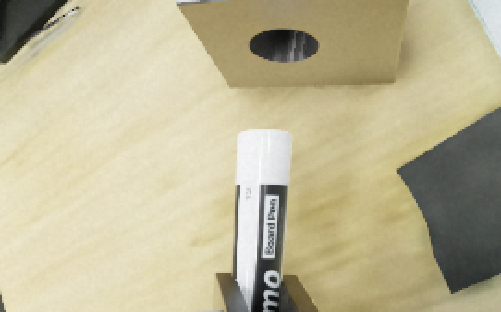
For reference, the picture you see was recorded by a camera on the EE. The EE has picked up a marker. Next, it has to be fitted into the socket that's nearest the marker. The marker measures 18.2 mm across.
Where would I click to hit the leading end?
(264, 133)
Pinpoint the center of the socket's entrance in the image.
(283, 46)
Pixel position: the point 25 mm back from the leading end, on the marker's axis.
(260, 209)
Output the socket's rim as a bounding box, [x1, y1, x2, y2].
[249, 28, 319, 62]
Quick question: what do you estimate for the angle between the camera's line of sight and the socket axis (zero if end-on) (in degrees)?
64.3
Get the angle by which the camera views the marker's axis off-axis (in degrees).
79.7
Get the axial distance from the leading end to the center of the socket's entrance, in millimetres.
28.1
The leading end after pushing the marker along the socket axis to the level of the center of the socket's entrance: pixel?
(275, 49)
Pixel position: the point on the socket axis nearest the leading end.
(272, 132)
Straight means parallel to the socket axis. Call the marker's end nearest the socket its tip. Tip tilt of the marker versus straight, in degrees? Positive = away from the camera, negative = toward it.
-6.3°
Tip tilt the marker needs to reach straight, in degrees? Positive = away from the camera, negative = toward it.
+6.3°
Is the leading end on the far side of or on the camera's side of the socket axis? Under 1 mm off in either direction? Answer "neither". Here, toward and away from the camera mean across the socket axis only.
Far side
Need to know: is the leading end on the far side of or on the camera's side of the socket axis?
Far side
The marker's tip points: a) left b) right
a
